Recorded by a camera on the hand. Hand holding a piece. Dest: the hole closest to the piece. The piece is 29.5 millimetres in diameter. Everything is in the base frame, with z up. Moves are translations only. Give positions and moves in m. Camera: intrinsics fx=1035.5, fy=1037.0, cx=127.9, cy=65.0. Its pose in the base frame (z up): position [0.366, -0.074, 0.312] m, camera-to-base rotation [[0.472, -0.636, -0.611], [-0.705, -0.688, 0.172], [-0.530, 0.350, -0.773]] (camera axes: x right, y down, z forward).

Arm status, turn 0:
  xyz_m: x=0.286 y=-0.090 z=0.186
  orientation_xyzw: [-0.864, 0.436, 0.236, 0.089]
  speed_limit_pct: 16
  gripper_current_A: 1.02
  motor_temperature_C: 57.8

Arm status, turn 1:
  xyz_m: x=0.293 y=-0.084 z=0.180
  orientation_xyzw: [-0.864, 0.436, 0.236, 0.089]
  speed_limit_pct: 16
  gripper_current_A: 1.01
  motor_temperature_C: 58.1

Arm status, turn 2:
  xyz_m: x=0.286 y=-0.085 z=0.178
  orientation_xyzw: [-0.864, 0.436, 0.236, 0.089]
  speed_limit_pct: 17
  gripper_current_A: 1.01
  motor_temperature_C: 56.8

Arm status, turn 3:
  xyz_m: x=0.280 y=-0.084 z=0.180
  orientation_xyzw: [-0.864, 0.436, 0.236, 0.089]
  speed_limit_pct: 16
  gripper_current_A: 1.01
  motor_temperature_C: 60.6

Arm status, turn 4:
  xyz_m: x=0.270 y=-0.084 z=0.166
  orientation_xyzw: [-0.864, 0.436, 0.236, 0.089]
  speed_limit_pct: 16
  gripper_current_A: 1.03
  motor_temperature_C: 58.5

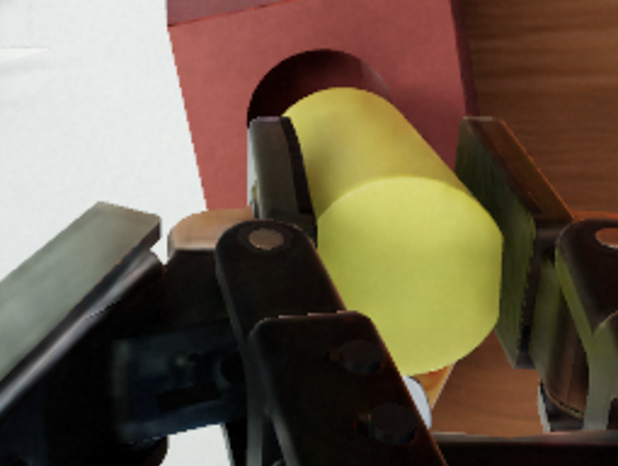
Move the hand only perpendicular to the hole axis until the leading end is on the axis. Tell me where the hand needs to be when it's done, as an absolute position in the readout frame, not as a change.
x=0.271 y=-0.081 z=0.166
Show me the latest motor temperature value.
58.5 C
